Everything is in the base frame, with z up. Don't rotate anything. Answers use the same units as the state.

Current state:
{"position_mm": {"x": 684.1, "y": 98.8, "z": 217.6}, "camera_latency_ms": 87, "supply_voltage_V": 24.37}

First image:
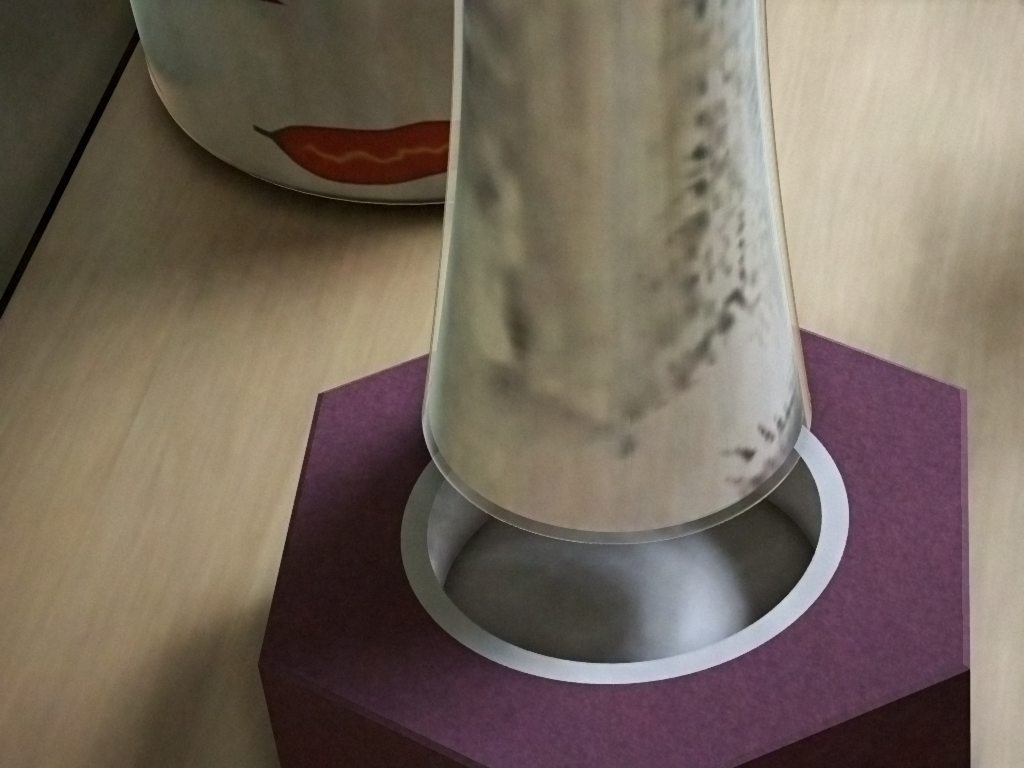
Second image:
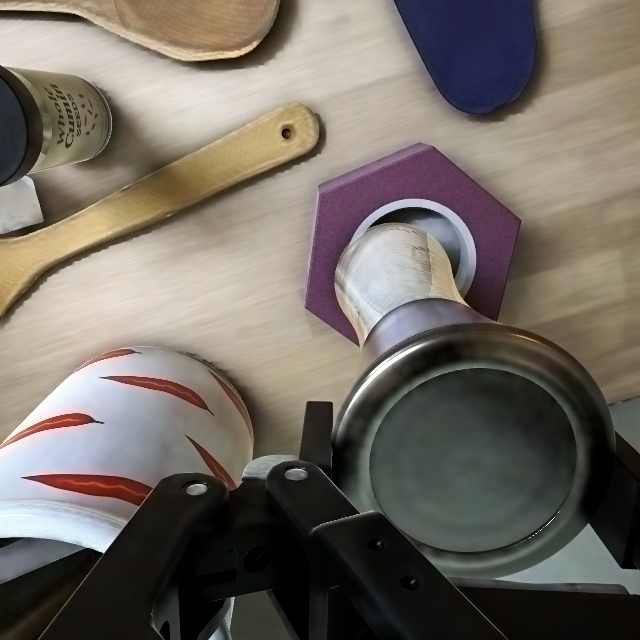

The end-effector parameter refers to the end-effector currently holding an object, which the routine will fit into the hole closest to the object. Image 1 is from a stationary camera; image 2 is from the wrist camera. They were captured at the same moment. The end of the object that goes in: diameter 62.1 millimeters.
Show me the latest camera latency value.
87 ms
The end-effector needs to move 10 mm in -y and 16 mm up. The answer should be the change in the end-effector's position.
{"x": 0.0, "y": -10.0, "z": 16.0}
